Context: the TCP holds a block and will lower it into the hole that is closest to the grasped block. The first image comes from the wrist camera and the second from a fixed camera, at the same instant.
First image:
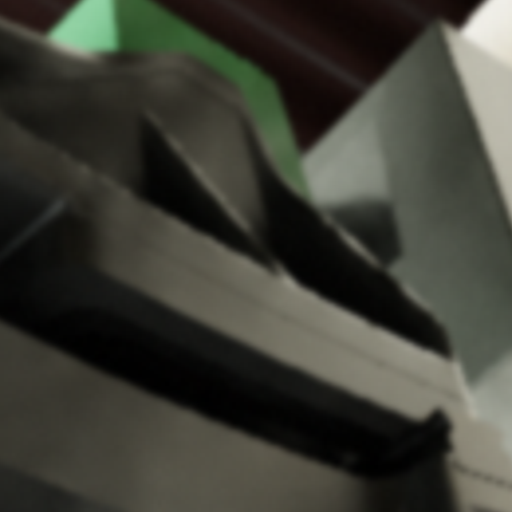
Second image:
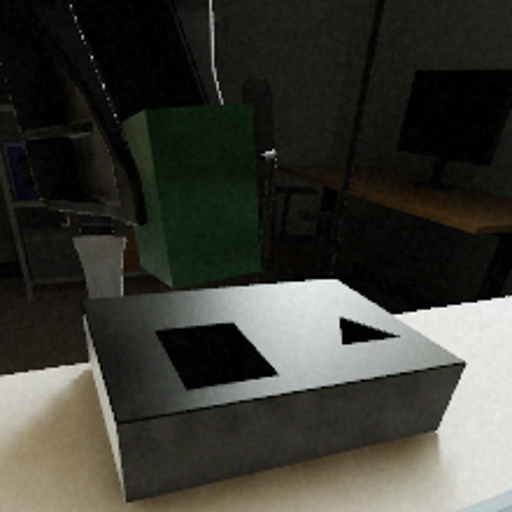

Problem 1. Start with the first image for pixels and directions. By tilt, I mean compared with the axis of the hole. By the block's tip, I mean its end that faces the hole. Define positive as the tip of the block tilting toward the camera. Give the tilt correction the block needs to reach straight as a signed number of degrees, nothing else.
10

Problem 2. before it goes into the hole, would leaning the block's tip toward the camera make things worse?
no

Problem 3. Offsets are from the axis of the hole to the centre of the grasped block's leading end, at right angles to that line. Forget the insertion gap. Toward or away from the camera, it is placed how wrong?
Too much toward the camera

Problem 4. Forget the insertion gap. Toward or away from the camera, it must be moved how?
Away from the camera

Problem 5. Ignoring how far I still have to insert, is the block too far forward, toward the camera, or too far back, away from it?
It's too far forward.

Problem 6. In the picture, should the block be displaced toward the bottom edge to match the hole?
No

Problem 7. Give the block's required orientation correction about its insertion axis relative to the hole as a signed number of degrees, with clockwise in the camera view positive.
3°

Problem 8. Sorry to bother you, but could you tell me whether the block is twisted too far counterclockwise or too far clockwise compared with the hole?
Counterclockwise

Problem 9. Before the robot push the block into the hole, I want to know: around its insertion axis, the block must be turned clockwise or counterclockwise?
Clockwise
